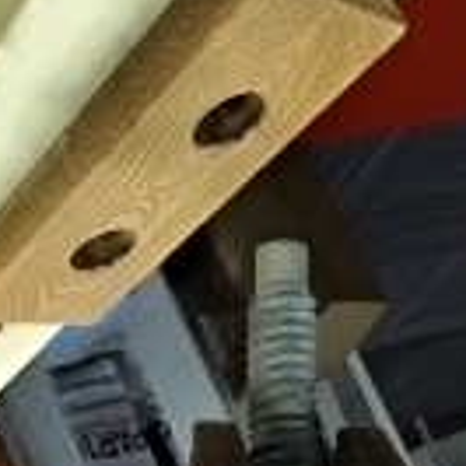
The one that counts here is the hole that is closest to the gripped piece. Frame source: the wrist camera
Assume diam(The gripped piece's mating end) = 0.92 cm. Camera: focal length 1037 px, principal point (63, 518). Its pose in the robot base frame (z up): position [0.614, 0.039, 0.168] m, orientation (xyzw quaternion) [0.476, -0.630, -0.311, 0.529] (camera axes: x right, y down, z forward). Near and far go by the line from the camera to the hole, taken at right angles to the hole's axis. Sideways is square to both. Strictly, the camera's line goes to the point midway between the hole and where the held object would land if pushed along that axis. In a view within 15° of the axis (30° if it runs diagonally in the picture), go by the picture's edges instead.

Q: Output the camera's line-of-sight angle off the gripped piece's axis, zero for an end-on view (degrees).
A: 65.3
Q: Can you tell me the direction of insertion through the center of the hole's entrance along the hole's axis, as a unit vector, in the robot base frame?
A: [0.00, 0.00, -1.00]
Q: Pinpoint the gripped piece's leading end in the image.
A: (281, 249)
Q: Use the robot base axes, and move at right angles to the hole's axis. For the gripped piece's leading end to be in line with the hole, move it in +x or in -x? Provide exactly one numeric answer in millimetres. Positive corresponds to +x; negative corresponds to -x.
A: 1
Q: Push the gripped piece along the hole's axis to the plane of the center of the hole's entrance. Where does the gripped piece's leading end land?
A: (219, 128)
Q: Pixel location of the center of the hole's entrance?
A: (229, 122)
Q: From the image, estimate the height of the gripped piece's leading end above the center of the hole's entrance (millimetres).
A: 25
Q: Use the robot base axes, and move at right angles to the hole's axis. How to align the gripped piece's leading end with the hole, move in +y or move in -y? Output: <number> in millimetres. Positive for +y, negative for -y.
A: -2
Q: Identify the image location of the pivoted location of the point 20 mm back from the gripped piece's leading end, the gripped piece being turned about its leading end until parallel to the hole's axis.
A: (333, 352)
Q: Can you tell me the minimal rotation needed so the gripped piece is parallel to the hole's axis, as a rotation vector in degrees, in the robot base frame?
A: [23, 6, 0]
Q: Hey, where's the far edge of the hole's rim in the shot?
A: (237, 139)
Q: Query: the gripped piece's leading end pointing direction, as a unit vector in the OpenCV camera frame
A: [0.03, -0.98, 0.18]
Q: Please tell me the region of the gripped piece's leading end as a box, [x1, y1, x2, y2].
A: [255, 238, 307, 260]
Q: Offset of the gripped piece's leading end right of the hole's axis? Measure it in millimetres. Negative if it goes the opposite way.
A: -2
